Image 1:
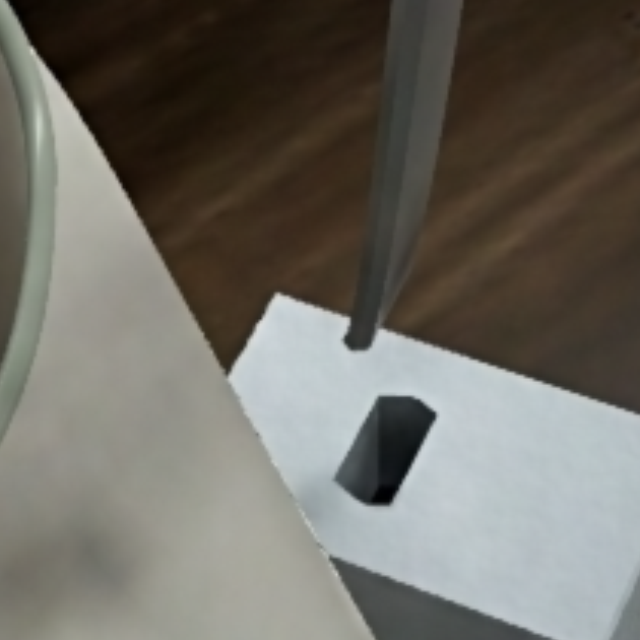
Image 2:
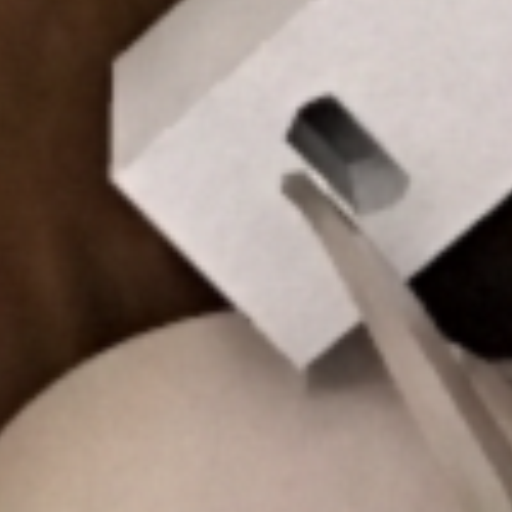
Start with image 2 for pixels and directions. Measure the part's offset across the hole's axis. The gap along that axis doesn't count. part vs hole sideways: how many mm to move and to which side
3.1 mm, right

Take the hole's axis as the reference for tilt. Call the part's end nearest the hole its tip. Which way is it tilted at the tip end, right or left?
left

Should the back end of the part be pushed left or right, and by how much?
Left, 6°

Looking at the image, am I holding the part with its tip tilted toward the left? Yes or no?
Yes

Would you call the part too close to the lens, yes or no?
Yes

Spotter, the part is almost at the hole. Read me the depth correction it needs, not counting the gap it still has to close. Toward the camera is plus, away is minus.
-1.3 mm

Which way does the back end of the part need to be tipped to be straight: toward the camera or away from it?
The back end needs to be tipped away from the camera.
